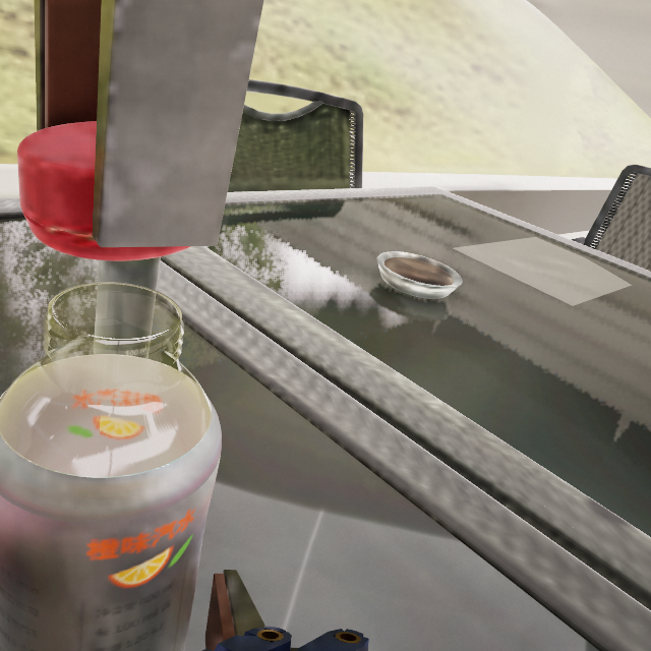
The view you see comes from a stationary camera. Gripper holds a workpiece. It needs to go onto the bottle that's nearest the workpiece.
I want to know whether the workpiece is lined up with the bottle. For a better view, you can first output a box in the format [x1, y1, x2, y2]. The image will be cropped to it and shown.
[0, 130, 300, 430]
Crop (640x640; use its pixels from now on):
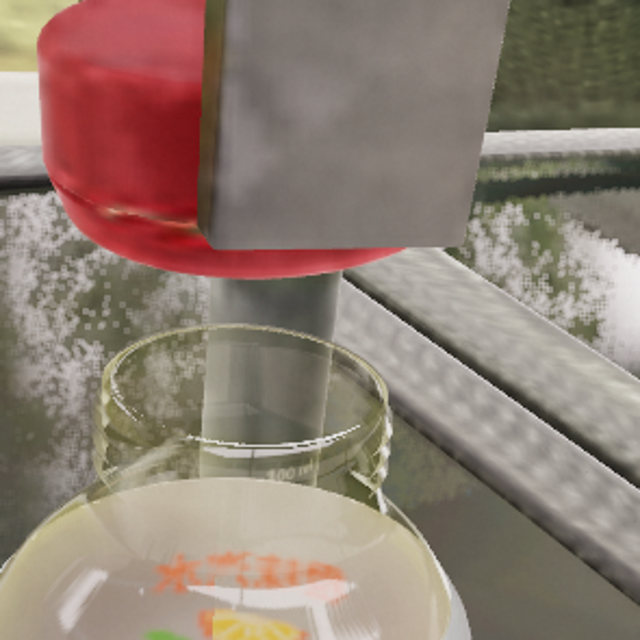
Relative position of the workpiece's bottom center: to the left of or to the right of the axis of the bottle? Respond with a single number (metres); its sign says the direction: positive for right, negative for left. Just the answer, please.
0.0006
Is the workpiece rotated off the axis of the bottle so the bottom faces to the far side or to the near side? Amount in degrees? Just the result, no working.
Far side, 4°
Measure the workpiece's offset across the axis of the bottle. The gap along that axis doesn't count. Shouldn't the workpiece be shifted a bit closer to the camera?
No
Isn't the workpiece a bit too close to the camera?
Yes
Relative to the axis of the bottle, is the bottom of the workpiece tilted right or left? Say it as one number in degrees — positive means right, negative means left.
8
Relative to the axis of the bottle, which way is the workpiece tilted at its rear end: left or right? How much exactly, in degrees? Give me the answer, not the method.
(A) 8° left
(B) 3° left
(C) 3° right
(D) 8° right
A
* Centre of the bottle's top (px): (251, 381)
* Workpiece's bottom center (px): (269, 202)
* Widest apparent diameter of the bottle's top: 287 px
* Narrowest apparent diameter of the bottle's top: 125 px
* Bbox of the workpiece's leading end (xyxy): [67, 137, 455, 285]
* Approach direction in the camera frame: [-0.22, 0.87, 0.44]
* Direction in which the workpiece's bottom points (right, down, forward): [-0.10, 0.84, 0.54]
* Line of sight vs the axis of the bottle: 62°
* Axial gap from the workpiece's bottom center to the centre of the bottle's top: 0.0215 m
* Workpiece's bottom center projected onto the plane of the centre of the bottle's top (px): (256, 388)
